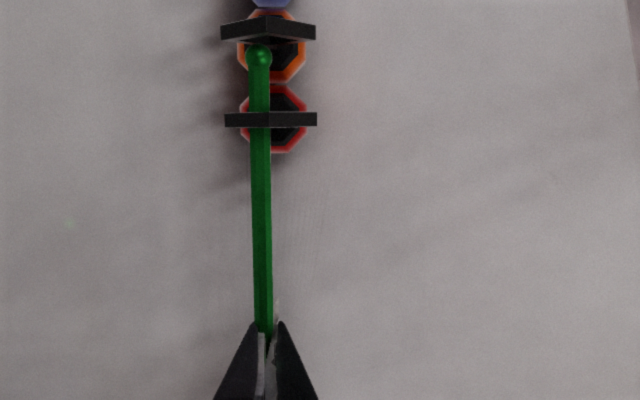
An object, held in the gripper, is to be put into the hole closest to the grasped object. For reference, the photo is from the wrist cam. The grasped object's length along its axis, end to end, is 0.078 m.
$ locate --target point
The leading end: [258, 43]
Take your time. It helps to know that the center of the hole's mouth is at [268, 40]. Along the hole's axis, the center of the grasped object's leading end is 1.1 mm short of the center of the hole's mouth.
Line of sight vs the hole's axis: 81.1°
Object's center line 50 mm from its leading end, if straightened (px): [266, 288]
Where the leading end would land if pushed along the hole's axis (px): [258, 37]

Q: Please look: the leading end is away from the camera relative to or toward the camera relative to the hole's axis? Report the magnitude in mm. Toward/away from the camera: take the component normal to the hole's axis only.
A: Toward, 2.9 mm
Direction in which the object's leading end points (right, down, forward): [0.00, -0.99, -0.17]

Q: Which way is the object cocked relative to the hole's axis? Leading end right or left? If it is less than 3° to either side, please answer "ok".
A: ok

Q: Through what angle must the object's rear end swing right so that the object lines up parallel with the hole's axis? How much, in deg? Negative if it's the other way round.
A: 0.8

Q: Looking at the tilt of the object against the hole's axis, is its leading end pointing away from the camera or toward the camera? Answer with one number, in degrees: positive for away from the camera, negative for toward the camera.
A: -0.2
